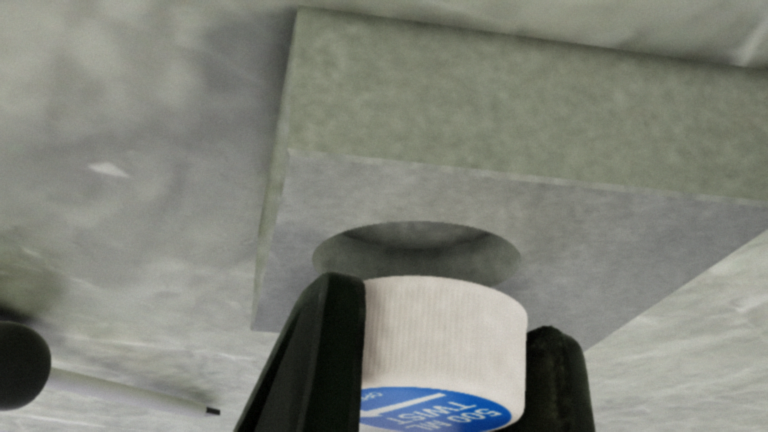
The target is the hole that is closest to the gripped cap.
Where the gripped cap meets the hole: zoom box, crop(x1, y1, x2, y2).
crop(150, 22, 560, 432)
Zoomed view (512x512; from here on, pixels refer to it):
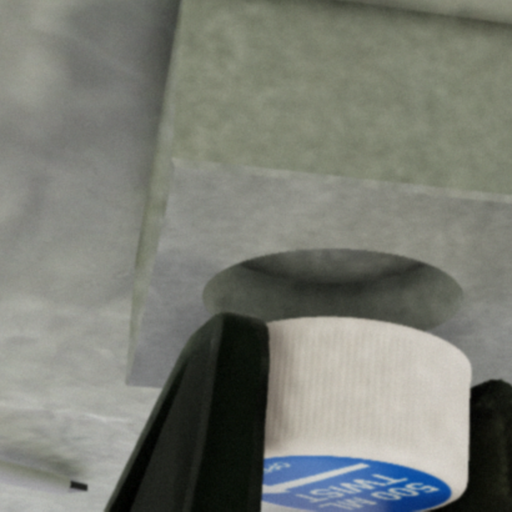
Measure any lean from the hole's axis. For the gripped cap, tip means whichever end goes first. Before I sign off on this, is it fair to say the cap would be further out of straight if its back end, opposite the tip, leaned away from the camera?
No
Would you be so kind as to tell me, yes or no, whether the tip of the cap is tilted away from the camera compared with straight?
Yes
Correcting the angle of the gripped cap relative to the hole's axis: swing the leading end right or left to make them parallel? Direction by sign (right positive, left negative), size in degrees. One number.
-3
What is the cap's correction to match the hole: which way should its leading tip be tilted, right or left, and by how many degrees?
Left, 3 degrees
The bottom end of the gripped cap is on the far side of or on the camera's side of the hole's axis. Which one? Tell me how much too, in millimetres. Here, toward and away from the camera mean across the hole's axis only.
2.8 mm to the far side
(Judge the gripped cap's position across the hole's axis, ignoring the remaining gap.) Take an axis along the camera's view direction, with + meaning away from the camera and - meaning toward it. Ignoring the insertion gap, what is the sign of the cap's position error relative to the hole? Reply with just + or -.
+
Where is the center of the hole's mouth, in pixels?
(332, 302)
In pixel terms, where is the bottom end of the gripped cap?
(345, 365)
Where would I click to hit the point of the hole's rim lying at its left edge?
(202, 301)
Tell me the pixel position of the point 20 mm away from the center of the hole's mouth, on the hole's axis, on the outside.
(332, 467)
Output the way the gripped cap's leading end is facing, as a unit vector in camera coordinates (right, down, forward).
[0.08, -0.89, 0.45]
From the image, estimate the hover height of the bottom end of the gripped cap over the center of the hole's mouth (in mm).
7.0
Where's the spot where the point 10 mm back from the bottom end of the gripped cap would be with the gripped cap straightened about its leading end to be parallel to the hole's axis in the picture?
(345, 447)
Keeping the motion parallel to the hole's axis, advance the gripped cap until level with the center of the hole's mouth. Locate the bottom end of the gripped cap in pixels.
(345, 310)
